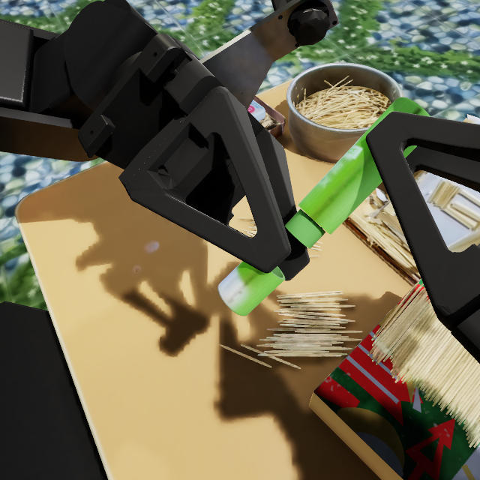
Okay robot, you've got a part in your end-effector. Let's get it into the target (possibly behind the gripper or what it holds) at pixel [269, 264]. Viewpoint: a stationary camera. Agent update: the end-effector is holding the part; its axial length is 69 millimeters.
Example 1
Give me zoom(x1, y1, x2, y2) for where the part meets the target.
zoom(230, 150, 410, 330)
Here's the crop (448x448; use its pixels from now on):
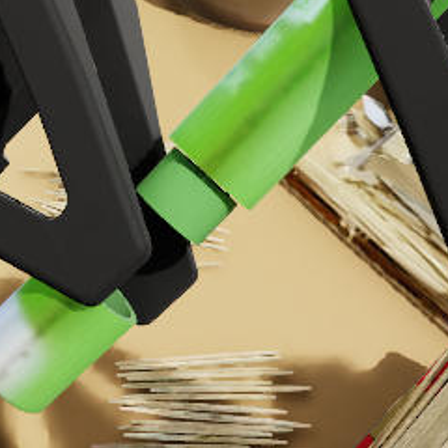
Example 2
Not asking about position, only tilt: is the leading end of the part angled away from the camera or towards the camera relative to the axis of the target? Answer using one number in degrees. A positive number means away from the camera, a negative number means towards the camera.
-1.6
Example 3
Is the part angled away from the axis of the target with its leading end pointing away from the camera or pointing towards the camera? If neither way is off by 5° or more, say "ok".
ok
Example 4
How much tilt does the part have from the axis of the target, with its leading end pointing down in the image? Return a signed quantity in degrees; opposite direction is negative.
2.5
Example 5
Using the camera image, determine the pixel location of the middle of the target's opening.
(98, 284)
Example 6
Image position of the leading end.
(167, 216)
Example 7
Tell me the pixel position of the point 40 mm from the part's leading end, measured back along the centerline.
(334, 41)
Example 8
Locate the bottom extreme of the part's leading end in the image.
(198, 246)
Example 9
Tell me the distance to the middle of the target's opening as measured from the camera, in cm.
17.7 cm
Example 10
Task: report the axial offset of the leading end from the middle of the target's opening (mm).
17.1 mm
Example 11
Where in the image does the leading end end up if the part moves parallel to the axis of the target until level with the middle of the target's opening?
(97, 283)
